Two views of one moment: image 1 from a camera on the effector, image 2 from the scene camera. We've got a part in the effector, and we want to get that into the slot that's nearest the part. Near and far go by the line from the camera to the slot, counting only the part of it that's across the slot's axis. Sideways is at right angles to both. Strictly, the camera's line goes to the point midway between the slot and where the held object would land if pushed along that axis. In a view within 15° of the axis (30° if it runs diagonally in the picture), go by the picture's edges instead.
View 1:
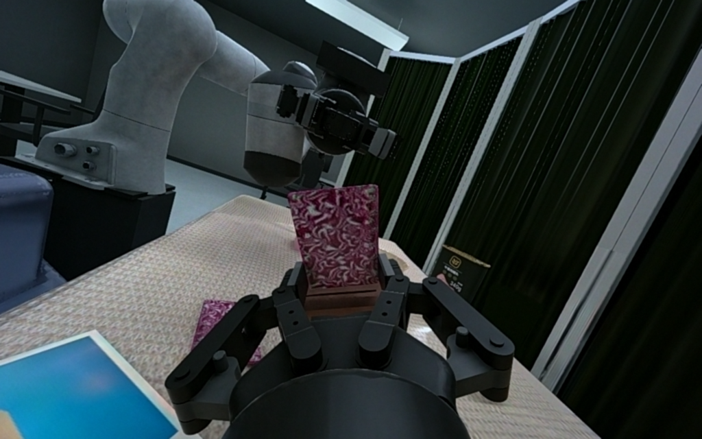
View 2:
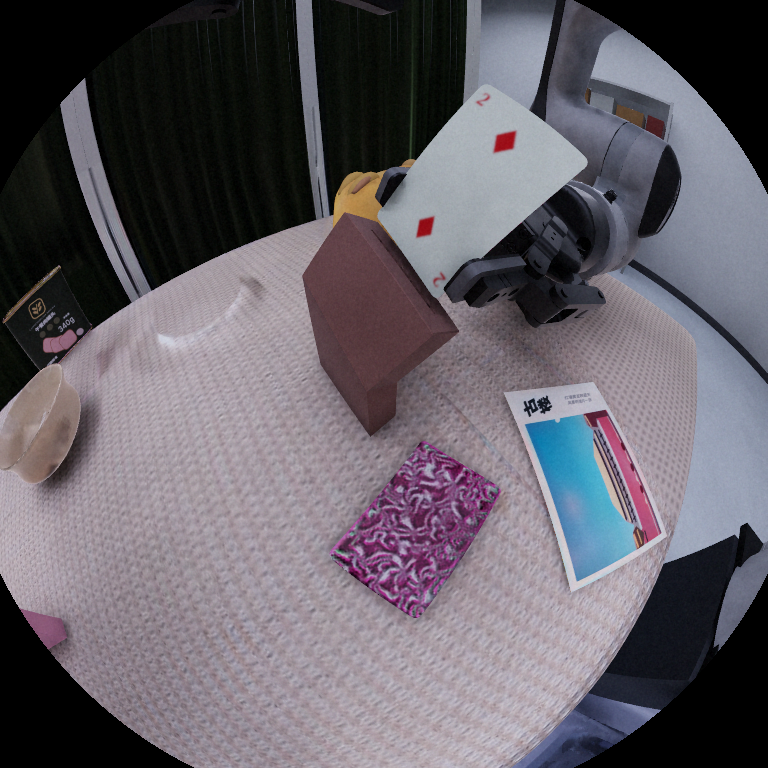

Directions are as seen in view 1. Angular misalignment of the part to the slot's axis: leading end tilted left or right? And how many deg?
Right, 2 deg
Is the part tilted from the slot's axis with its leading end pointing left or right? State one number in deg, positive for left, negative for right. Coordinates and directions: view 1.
-2
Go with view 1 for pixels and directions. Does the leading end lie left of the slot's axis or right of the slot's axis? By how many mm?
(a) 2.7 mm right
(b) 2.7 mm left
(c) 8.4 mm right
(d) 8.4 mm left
a
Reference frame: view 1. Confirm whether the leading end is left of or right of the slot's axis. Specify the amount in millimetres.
Right, 2.7 mm
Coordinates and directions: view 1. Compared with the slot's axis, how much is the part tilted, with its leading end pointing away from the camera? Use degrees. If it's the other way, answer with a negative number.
-8
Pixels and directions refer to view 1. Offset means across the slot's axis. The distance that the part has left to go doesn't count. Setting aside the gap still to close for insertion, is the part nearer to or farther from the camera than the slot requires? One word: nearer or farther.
farther
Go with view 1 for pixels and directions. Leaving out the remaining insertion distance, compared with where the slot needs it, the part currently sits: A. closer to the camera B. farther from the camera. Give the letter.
B
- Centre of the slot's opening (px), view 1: (341, 293)
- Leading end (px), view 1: (344, 286)
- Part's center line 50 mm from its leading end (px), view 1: (338, 236)
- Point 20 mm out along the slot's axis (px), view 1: (340, 278)
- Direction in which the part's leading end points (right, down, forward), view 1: [0.07, 0.84, 0.53]
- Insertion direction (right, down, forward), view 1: [0.02, 0.77, 0.64]
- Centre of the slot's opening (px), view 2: (400, 267)
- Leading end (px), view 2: (403, 253)
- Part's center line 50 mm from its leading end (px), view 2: (474, 175)
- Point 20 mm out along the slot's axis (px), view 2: (428, 238)
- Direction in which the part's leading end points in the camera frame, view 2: [-0.53, 0.43, 0.74]
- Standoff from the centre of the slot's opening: 6.4 mm
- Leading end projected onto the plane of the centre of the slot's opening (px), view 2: (395, 262)
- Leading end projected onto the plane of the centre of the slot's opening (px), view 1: (344, 290)
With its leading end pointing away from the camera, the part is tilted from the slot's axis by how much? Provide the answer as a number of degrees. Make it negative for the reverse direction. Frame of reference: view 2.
+8
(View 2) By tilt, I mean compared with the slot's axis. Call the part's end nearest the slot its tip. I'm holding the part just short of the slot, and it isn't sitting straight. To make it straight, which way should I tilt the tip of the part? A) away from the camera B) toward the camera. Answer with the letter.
B
